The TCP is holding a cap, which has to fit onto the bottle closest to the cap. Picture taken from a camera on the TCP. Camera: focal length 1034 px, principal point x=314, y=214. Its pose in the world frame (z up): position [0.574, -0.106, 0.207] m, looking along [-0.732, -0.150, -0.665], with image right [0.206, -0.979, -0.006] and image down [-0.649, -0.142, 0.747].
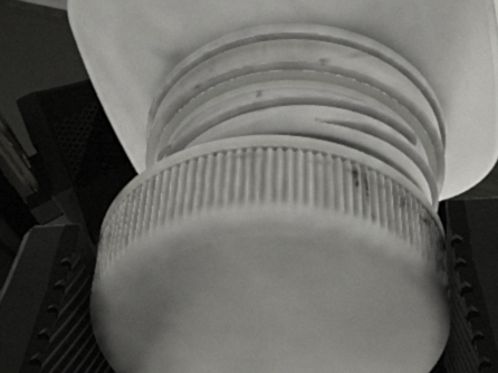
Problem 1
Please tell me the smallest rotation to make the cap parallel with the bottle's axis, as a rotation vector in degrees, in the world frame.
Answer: [-1, -2, 0]
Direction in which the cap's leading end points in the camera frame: [-0.01, -0.73, 0.68]
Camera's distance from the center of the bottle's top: 13.1 cm
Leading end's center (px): x=273, y=260
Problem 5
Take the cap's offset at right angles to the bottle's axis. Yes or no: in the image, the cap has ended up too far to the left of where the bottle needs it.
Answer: Yes
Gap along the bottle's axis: 0.96 cm
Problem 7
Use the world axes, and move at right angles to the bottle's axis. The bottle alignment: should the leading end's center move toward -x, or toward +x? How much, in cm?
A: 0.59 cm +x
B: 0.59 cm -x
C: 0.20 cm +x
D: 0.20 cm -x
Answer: B
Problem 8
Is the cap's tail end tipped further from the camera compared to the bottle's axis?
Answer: No
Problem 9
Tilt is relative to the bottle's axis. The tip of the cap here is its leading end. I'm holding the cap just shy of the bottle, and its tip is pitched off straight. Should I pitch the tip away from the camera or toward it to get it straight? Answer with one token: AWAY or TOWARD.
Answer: TOWARD
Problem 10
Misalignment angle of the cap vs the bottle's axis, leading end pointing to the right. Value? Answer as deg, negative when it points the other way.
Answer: -1
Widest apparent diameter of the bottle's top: 281 px
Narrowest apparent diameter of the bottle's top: 183 px
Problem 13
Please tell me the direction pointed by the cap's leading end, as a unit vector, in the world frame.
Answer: [-0.03, 0.01, -1.00]
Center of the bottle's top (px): x=294, y=234
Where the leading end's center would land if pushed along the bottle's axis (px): x=276, y=199
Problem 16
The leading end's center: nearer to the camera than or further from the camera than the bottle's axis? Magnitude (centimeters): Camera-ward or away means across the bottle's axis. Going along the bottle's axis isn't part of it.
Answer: Nearer, 0.64 cm
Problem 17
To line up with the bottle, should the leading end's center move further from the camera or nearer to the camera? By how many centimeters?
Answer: Further, 0.64 cm
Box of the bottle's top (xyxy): [153, 133, 434, 316]
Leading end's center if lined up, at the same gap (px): x=292, y=294
